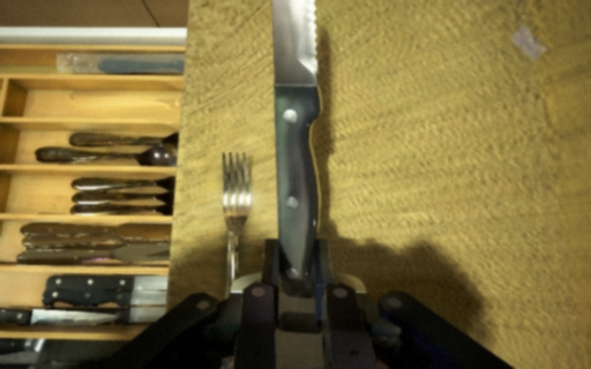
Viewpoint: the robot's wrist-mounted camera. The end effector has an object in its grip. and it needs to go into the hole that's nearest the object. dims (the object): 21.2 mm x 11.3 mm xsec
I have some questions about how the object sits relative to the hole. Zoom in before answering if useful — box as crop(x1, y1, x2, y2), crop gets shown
crop(170, 99, 440, 369)
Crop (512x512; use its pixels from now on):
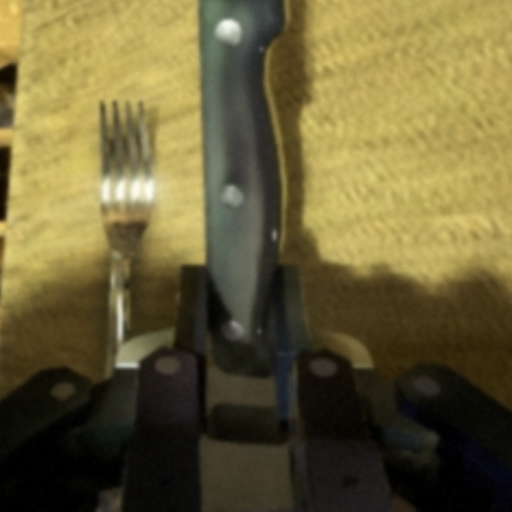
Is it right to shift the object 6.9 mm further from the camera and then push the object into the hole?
Not yet. Roll the object 2° anticlockwise, as seen from its tail end. Then make that move, and guide it straight in.
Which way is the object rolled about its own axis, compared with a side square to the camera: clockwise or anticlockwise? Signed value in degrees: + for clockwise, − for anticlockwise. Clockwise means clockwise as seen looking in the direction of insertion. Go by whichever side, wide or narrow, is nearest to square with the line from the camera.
+9
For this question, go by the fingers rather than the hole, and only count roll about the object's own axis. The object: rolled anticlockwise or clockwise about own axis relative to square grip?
Clockwise
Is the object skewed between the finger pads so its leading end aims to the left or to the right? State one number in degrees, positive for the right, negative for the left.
+2
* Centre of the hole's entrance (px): (248, 423)
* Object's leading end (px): (249, 367)
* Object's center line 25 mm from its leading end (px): (248, 292)
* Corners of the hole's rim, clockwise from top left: (212, 402), (292, 408), (289, 447), (203, 440)
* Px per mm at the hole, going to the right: 3.3
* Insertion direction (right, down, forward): [0.03, 0.92, 0.38]
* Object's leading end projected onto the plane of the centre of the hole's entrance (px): (251, 441)
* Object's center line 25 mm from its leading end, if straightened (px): (247, 291)
